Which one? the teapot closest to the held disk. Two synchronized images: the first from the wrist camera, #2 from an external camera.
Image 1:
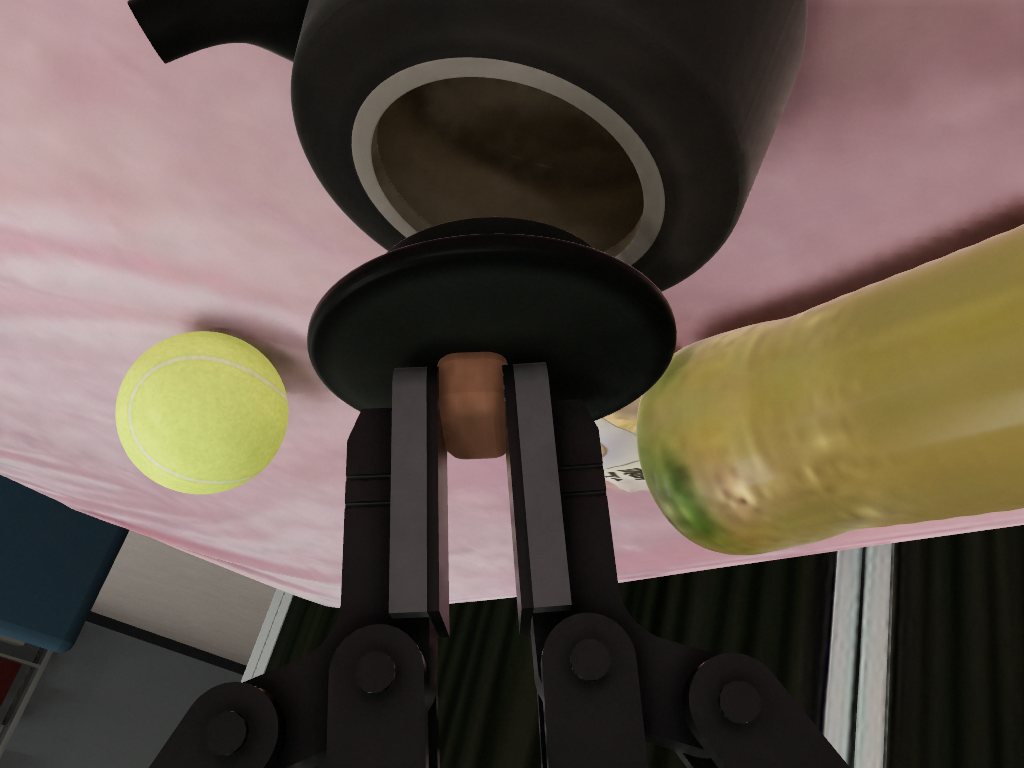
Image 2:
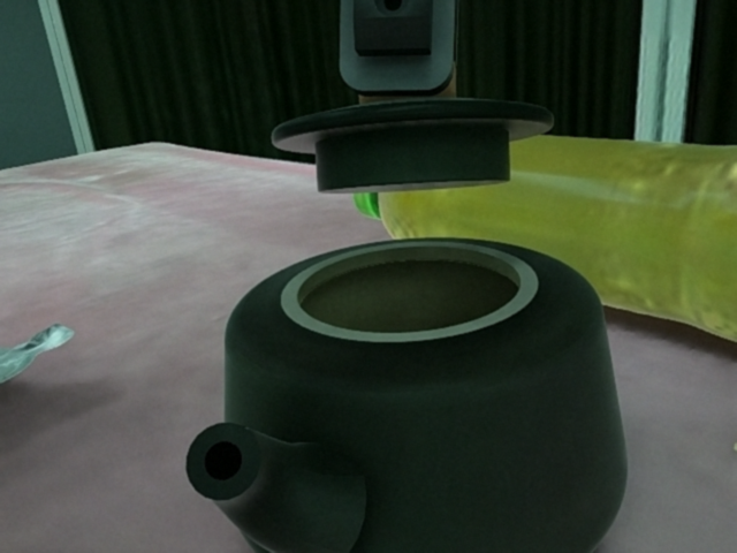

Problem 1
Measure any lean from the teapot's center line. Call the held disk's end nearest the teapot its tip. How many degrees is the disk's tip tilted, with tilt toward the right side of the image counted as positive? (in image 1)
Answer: -15°

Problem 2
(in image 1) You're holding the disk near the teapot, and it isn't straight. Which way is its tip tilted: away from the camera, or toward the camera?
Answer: away

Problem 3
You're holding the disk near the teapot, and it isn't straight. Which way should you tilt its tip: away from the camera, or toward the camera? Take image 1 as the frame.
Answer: toward

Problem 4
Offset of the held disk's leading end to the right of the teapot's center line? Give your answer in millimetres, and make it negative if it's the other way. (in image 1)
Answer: 3.4

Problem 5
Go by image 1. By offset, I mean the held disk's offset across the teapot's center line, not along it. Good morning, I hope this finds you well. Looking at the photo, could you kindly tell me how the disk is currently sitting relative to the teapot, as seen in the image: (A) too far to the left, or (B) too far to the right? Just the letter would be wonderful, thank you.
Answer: B

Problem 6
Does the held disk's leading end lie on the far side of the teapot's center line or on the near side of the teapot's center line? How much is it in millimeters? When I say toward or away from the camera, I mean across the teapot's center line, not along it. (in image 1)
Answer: far side, 1.9 mm

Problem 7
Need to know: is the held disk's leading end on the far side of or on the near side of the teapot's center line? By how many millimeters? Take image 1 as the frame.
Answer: far side, 1.9 mm
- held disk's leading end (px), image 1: (491, 295)
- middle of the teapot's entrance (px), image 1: (504, 190)
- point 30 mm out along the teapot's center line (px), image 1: (460, 325)
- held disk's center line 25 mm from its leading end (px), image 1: (494, 425)
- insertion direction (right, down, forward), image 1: [0.24, -0.85, 0.47]
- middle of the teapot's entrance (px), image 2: (407, 282)
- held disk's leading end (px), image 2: (412, 187)
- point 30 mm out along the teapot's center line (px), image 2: (396, 151)
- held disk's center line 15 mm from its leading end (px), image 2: (409, 118)
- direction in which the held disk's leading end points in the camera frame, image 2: [0.05, 0.99, 0.10]
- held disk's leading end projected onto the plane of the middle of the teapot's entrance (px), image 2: (419, 276)
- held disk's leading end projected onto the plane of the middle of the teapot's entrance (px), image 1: (520, 203)

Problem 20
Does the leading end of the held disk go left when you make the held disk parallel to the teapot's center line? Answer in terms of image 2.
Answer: no

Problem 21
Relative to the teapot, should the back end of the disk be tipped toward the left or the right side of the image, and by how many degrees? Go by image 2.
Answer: Toward the left side, 2 degrees
